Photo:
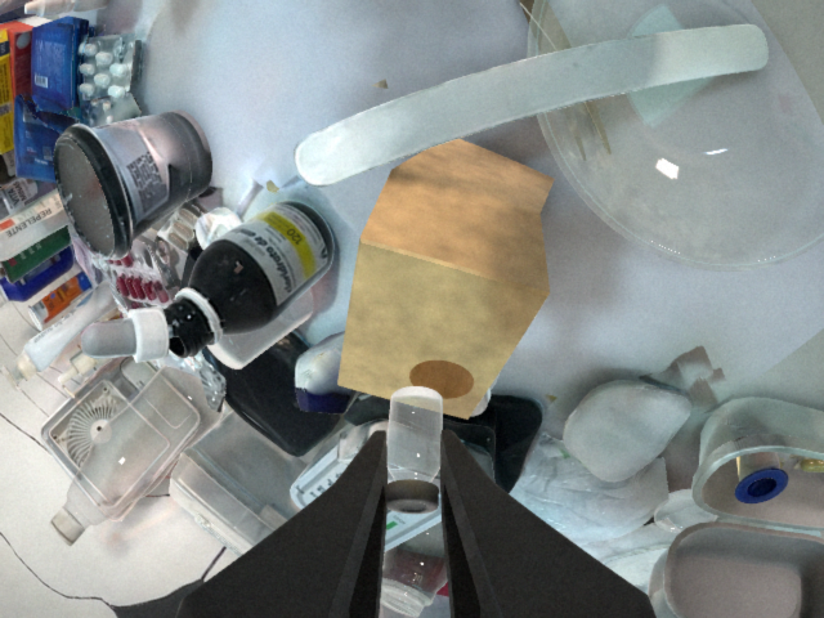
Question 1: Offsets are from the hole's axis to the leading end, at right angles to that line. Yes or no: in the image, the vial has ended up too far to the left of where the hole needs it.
Yes
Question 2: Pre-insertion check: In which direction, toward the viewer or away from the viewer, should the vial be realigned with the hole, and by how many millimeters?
Away from the viewer, 3.8 mm
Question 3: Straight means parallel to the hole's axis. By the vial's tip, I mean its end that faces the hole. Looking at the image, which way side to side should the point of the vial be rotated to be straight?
Right
